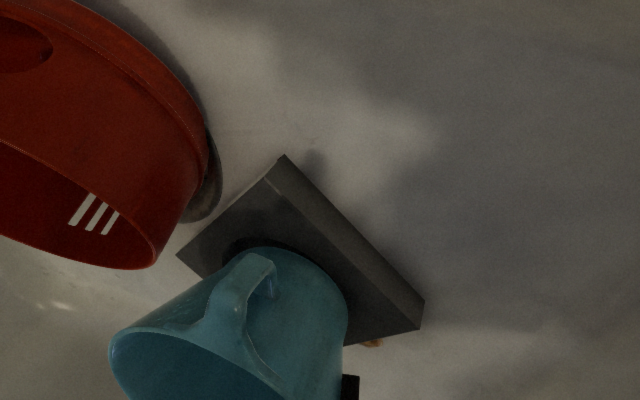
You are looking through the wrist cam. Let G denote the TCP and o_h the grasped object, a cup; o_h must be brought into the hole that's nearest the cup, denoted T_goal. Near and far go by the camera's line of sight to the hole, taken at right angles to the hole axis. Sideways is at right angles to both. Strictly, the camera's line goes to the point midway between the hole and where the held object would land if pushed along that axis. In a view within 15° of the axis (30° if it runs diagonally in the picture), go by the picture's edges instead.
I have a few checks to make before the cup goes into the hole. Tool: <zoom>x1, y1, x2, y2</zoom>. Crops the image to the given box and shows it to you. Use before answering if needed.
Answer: <zoom>120, 120, 400, 400</zoom>
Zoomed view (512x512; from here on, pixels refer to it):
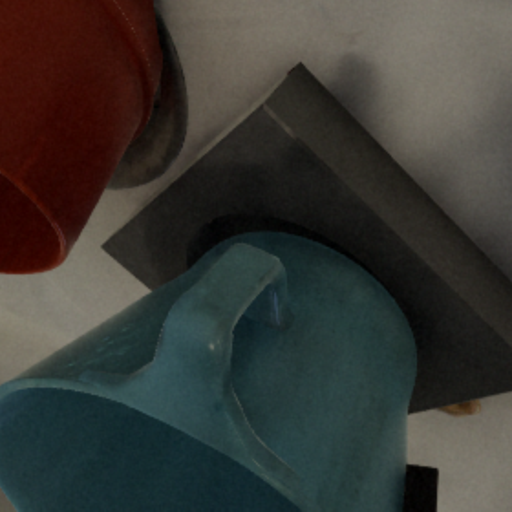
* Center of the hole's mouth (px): (293, 308)
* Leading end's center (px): (305, 322)
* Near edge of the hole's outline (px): (331, 239)
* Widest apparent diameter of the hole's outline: 250 px
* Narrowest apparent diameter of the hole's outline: 136 px
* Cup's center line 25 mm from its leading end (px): (264, 392)
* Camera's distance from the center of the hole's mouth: 19.7 cm
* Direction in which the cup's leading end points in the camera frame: [0.35, -0.50, 0.79]
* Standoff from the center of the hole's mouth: 4.3 mm
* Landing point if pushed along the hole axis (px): (312, 310)
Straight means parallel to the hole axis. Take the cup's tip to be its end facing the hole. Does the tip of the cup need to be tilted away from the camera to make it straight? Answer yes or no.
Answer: no
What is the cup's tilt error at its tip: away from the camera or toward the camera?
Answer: The tip is off by 6° away from the camera.
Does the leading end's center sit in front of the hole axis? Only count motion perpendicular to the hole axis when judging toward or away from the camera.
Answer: Yes
